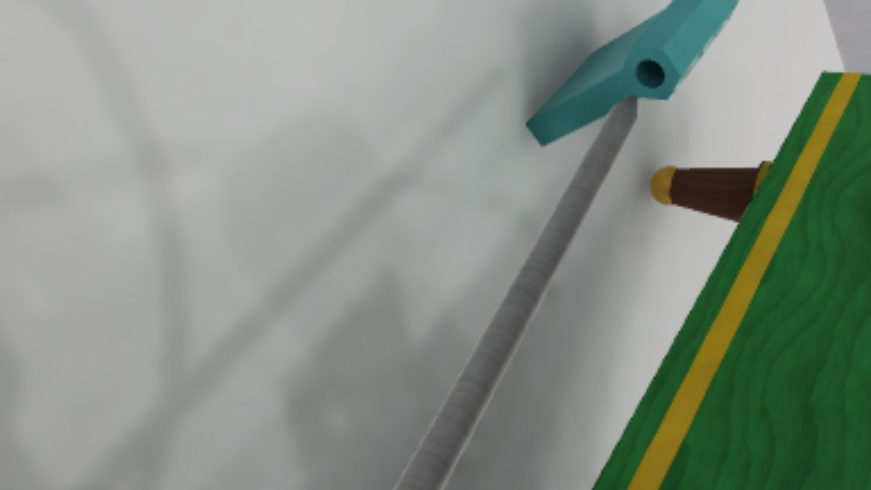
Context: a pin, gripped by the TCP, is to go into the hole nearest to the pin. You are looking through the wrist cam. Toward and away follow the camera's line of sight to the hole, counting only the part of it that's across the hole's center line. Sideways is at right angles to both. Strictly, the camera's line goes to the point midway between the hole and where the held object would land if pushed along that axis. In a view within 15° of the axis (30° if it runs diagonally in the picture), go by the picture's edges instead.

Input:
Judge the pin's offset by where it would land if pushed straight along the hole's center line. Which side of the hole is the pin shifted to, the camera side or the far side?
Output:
The far side, 3 mm.
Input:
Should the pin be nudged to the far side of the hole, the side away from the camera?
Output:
No
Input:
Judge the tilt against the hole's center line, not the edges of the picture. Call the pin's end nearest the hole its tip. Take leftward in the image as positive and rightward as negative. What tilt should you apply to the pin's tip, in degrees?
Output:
-6°
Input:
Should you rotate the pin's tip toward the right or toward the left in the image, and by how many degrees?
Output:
Toward the right, 6°
